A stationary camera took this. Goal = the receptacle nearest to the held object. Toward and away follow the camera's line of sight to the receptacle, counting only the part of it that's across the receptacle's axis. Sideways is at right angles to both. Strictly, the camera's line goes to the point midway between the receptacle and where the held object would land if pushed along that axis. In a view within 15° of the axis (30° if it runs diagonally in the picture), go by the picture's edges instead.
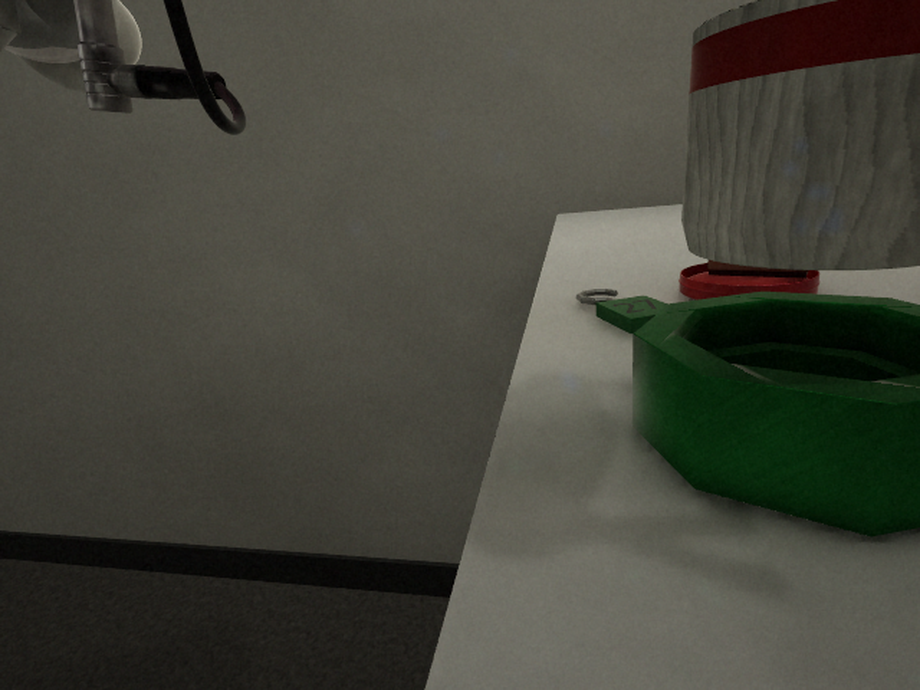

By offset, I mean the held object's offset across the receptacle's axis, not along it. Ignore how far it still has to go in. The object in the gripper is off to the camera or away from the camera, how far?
To the camera, 8.1 mm.
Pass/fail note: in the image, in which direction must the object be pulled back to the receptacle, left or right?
Right
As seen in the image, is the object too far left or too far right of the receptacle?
Too far left
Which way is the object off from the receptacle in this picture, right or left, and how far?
Left, 2.6 mm
